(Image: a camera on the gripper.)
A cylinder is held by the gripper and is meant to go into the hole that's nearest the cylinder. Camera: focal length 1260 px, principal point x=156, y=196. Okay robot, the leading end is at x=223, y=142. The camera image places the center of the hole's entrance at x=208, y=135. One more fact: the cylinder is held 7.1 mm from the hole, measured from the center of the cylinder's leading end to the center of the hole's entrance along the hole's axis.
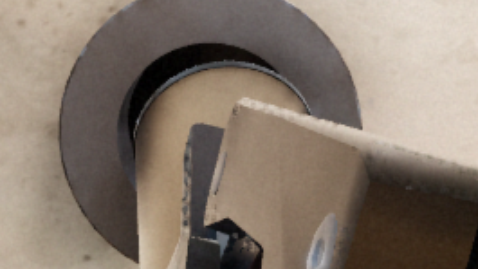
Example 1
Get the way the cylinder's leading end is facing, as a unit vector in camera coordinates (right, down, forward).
[-0.04, -0.52, 0.85]
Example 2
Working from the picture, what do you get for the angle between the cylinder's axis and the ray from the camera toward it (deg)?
29°
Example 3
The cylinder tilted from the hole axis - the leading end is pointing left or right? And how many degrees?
Left, 7°
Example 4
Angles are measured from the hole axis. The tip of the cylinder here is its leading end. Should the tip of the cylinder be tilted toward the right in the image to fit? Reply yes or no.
yes
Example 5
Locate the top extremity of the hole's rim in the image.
x=209, y=41
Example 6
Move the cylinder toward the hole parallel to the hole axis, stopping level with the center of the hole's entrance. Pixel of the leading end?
x=224, y=137
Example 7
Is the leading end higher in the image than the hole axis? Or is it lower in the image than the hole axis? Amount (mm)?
Lower, 0.3 mm
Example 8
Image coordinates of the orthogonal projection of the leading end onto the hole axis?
x=207, y=140
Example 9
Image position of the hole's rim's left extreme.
x=116, y=134
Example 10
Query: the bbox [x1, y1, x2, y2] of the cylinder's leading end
[133, 61, 314, 218]
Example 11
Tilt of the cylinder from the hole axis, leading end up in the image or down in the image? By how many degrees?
Up, 21°
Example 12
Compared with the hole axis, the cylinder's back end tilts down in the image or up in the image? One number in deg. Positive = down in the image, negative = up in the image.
+21
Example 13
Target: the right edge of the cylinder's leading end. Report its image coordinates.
x=314, y=138
